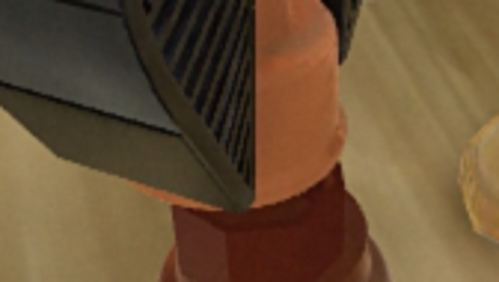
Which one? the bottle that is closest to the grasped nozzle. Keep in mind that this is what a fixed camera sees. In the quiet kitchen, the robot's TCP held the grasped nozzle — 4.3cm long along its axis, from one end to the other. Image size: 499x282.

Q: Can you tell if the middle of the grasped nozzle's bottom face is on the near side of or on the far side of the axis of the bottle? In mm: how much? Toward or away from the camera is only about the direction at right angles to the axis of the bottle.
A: 2 mm to the far side

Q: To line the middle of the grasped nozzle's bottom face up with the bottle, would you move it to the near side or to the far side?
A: Near side

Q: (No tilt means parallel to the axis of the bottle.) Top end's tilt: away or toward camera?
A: away

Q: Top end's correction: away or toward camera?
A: toward

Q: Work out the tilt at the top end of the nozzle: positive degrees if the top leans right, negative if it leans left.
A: +3°

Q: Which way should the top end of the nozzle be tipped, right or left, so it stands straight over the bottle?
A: It should be tipped left.

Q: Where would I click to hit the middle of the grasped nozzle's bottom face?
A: (224, 135)

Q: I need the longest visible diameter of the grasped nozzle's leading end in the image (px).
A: 242

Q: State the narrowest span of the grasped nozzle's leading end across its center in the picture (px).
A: 143

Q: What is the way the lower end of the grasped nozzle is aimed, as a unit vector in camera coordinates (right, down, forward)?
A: [0.03, 0.75, 0.66]

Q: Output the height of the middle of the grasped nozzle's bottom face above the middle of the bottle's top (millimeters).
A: 5

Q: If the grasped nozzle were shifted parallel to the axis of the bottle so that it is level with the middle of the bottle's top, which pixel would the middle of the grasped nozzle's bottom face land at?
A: (226, 161)

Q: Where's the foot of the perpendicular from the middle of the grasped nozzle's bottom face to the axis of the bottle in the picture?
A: (252, 140)
